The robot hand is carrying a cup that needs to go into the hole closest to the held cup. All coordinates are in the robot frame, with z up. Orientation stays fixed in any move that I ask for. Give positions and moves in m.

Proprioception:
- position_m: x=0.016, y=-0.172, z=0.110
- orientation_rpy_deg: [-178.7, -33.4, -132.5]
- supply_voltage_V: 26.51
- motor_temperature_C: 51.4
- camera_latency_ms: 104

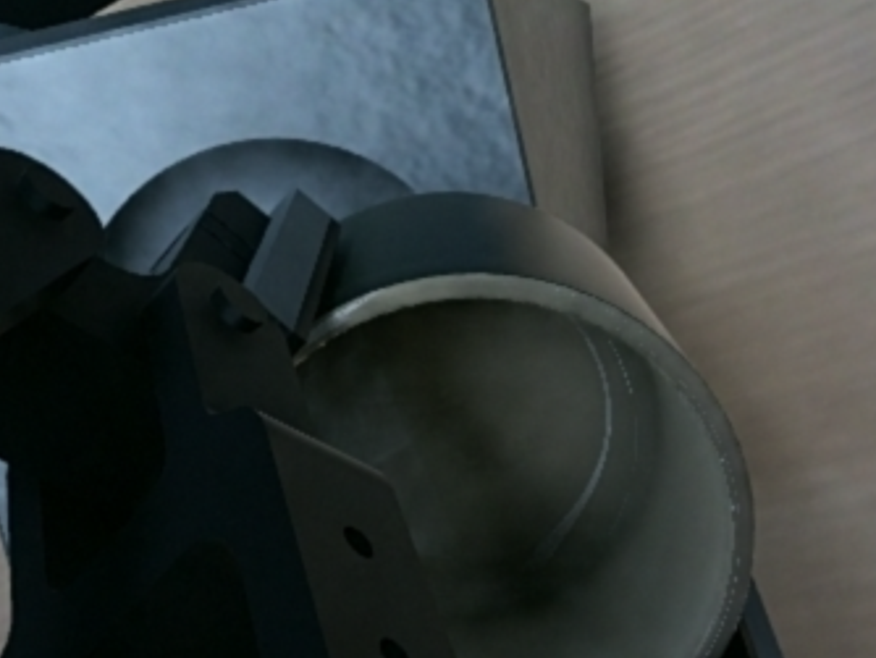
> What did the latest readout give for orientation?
[-178.7, -33.4, -132.5]
